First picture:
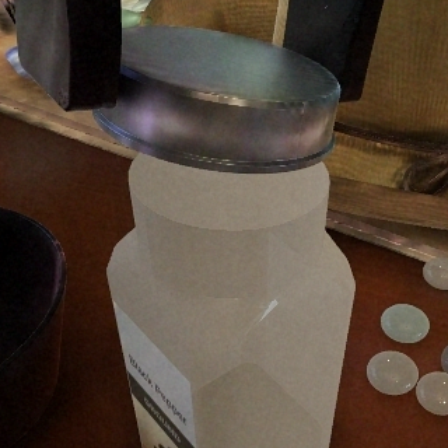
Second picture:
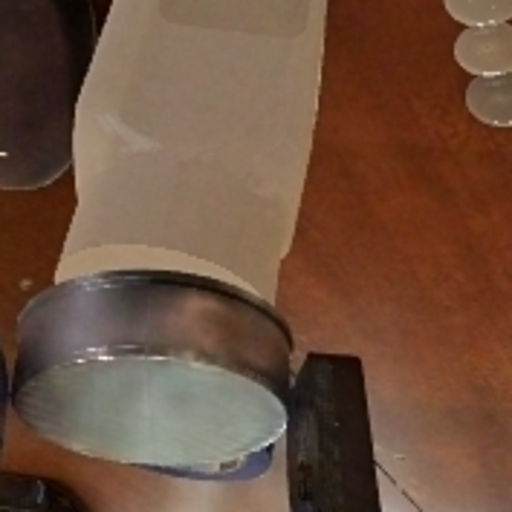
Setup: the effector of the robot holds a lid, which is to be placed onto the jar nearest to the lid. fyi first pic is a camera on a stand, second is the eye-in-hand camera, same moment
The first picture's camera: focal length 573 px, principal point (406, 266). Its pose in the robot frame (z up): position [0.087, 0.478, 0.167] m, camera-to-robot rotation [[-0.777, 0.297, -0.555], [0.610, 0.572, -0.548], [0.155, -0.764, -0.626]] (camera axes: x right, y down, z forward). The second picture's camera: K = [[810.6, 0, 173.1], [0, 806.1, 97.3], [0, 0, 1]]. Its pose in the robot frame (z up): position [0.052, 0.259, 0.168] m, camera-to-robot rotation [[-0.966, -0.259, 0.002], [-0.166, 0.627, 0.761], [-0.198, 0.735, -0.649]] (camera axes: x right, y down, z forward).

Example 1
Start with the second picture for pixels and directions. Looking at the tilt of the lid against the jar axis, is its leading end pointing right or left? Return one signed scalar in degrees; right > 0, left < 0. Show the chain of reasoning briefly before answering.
Leading end at (154, 340)
10 mm back along its center line: (150, 403)
If it were straight, that would be at (140, 402)
The difference has a component of 9.9 px right
At about 6.68 px/mm, that's 9.9 / 6.68 = 1.5 mm
Its back end leans asin(1.5 / 10) = 9° that way, so its leading end points left
=> -9
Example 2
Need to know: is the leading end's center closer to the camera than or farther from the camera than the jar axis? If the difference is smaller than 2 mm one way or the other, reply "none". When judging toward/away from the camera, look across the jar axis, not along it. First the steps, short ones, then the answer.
The second picture: leading end at (154, 340), jar at (161, 306)
The first picture: leading end at (221, 123), jar at (233, 172)
Let g be the gap along the axis, d the offset away from the second picture's camera, and s the offset to the right in the second picture
s ≈ 0.2 mm
In the second picture it looks 5.4 mm out along the axis: 0.9 g + 0.44 d = 5.4
In the first picture it looks 9.3 mm out along the axis: 0.86 g - 0.46 d + 0.24 s = 9.3
Solving: g = 8.3 mm, d = -4.6 mm
=> closer
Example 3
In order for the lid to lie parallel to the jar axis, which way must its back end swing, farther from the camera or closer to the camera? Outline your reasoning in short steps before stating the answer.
If it were straight, the lid would be seen about 66° from end-on
It's seen about 64° from end-on
Its back end leans 66 - 64 = 2° closer to the camera, so its leading end points farther from the camera
=> farther
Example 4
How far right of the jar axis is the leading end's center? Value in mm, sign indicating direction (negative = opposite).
0.2
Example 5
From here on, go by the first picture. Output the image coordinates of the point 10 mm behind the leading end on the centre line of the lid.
(224, 70)
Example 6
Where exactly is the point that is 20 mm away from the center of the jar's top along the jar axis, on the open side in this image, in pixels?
(229, 73)
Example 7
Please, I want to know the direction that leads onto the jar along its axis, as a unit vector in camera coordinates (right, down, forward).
[-0.15, 0.76, 0.63]
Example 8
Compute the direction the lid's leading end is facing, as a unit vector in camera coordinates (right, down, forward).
[-0.24, 0.83, 0.51]
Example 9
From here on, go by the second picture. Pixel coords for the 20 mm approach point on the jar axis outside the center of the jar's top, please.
(134, 423)
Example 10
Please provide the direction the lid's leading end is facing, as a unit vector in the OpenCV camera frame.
[0.05, -0.73, 0.68]
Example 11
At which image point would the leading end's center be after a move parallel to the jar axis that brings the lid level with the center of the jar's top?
(165, 293)
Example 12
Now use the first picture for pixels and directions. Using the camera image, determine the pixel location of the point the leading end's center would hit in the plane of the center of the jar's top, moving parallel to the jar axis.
(222, 161)
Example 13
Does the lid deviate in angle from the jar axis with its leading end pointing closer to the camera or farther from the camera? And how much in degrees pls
closer, 6°
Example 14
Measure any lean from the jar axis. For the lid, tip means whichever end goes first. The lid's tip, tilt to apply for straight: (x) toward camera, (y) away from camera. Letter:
y
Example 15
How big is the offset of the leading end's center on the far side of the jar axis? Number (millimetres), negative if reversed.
4.3
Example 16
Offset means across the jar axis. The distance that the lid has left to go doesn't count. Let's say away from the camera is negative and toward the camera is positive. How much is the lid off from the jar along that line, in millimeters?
-4.3 mm
